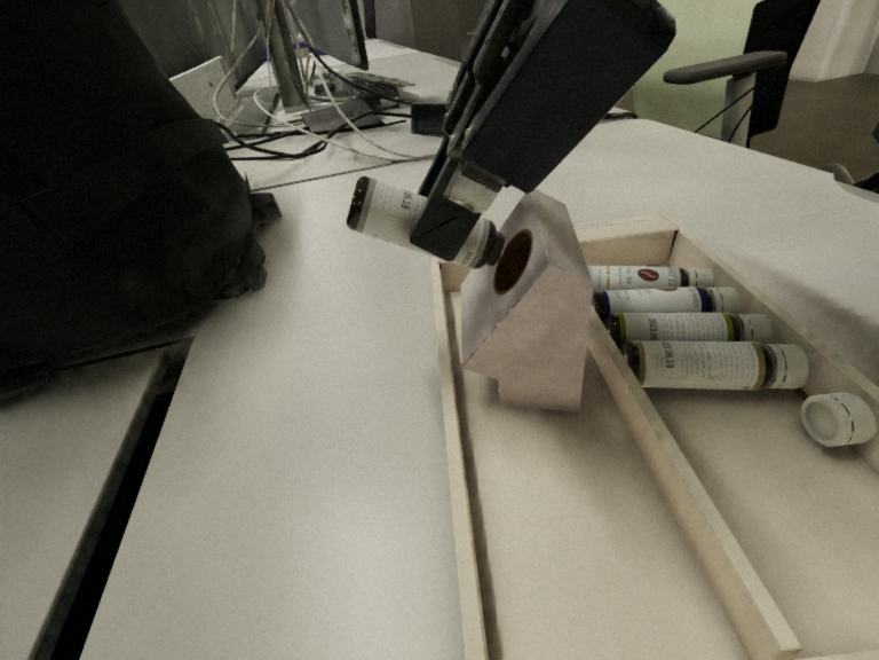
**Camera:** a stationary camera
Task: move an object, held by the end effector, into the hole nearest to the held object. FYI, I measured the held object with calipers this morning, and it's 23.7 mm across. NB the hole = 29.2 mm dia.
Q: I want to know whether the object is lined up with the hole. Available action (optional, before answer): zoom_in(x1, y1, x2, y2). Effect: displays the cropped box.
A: zoom_in(300, 70, 610, 380)
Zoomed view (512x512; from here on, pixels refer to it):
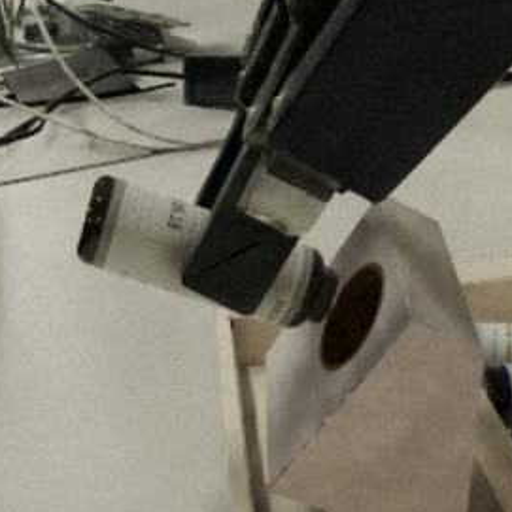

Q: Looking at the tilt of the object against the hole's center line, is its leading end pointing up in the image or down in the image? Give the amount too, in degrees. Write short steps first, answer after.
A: Leading end at (325, 296)
50 mm back along its center line: (156, 240)
If it were straight, that would be at (162, 224)
The difference has a component of 17.6 px down in the image
At about 3.86 px/mm, that's 17.6 / 3.86 = 4.6 mm
Its tail end leans asin(4.6 / 50) = 5° that way, so its leading end points up in the image
So: Up, 5°

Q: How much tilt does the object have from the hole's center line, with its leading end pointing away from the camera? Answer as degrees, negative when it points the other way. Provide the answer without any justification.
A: -2

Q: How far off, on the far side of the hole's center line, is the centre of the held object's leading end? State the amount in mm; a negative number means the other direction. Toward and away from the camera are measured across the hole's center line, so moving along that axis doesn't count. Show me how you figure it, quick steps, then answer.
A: Leading end at (325, 296), hole at (350, 317)
Gap along the axis ≈ 7.0 mm
Pushed straight in, it lands at (345, 306)
Its miss has a component of 8.9 px farther from the camera
Scale that way ≈ 1.38 px/mm
Offset = 8.9 / 1.38 = 6.4 mm
So: 6.4

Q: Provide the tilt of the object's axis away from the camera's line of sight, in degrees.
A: 71°

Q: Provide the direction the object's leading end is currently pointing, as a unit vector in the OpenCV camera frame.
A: [0.93, 0.25, 0.25]

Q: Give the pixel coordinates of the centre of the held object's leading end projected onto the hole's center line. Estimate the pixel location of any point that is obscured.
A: (329, 307)
